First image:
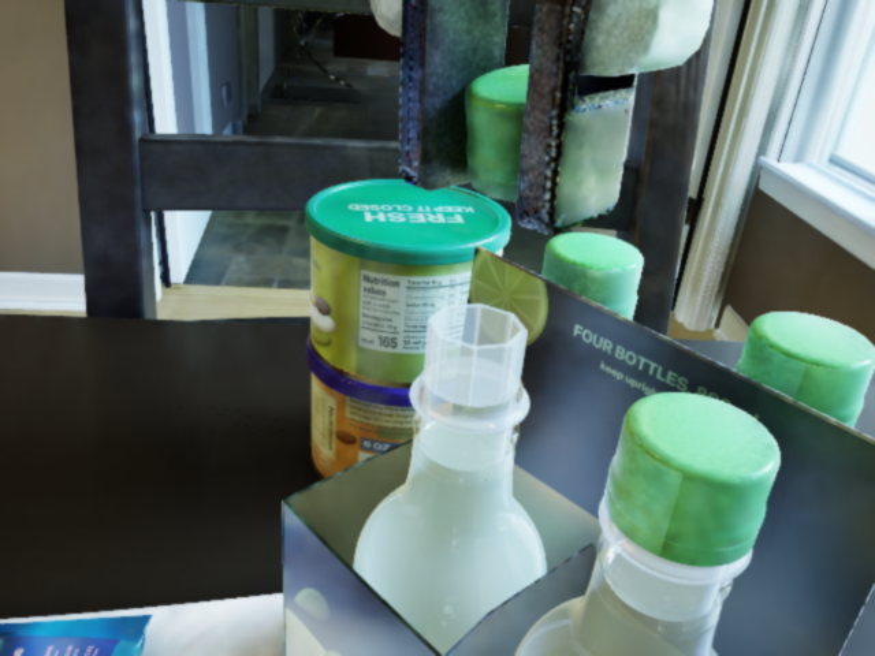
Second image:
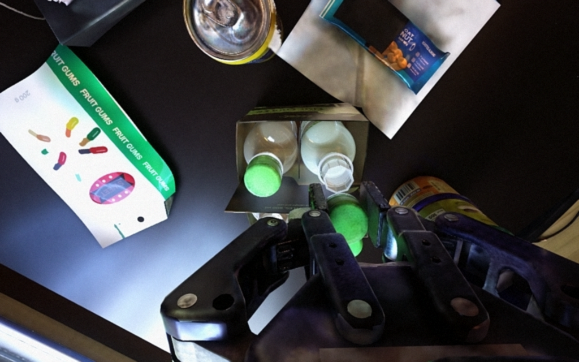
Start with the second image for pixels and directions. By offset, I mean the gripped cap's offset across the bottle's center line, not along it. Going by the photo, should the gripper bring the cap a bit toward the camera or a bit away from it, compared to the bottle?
A bit toward the camera, 7.6 mm.

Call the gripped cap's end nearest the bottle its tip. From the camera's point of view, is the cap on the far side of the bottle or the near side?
The far side

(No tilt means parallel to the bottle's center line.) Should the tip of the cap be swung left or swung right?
It should be swung right.

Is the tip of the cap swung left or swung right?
It's swung left.

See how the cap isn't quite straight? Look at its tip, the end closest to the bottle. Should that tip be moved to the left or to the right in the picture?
Right

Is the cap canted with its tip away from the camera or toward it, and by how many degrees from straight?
Tip away from the camera, 11°

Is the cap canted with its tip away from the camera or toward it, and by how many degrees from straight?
Tip away from the camera, 11°

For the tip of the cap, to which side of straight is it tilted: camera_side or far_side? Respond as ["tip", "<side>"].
["tip", "far_side"]

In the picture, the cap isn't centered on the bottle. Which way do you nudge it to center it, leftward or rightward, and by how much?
Rightward, 5.3 mm

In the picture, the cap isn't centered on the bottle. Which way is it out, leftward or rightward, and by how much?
Leftward, 5.3 mm
